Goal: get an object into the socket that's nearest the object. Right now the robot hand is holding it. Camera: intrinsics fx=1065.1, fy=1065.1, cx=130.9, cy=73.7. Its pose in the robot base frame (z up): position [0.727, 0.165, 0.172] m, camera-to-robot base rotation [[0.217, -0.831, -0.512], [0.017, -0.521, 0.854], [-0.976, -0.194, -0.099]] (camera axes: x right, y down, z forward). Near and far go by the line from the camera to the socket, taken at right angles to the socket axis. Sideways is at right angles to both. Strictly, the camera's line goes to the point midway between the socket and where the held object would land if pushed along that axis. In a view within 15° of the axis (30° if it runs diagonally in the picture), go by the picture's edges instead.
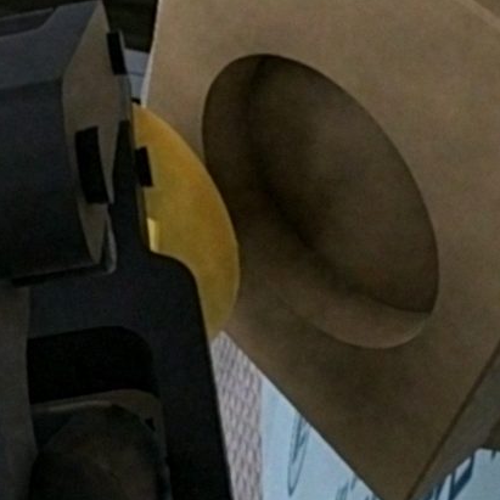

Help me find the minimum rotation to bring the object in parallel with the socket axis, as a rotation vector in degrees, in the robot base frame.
[0, 1, 1]
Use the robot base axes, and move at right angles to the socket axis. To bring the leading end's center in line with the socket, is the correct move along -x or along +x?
+x
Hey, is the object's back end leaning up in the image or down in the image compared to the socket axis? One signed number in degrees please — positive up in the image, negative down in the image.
0
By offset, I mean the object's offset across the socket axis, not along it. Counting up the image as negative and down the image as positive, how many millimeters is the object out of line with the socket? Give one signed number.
-11 mm
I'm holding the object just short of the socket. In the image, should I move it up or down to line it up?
down
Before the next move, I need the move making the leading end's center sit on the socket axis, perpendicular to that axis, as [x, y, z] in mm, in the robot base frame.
[12.4, -18.0, -11.4]
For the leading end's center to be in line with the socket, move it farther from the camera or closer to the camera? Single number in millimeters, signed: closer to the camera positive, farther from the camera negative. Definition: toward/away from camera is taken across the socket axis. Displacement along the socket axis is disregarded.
+22
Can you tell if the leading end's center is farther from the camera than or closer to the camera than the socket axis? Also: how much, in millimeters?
farther, 22 mm
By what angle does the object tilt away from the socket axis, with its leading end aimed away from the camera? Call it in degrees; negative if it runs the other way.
-1
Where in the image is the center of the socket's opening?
[307, 203]
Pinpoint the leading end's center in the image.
[169, 202]
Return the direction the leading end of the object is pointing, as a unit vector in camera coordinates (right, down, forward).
[0.79, -0.38, 0.48]
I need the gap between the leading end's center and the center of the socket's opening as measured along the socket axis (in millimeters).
8 mm
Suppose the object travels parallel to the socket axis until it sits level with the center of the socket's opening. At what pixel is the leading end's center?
[207, 180]
